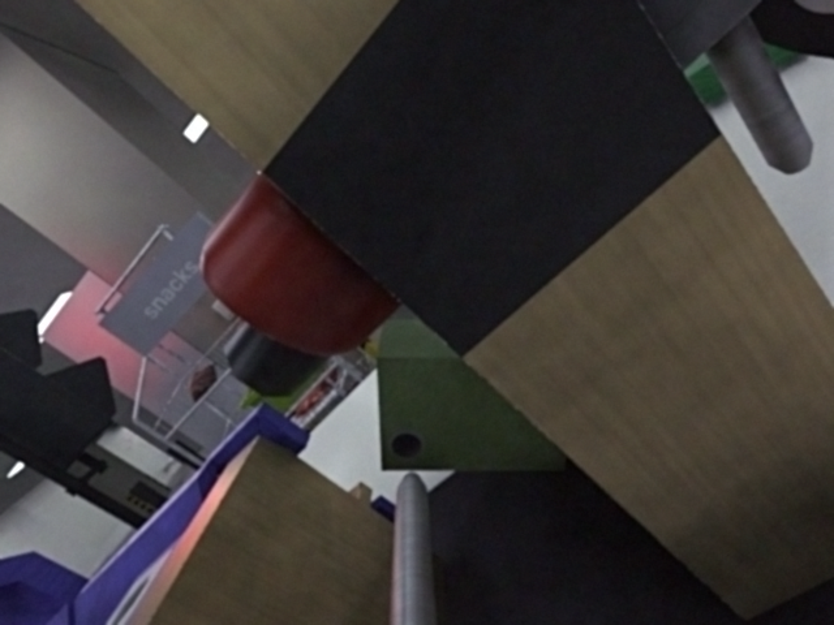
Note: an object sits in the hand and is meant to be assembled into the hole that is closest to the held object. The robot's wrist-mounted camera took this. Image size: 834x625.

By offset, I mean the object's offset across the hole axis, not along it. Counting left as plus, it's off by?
-1.8 mm
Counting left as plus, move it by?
1.8 mm
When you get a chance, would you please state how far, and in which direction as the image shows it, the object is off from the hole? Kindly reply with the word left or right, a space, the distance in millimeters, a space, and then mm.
right 1.8 mm
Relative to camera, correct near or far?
Far
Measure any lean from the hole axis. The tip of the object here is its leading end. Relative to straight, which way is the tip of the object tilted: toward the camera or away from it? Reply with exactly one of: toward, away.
away
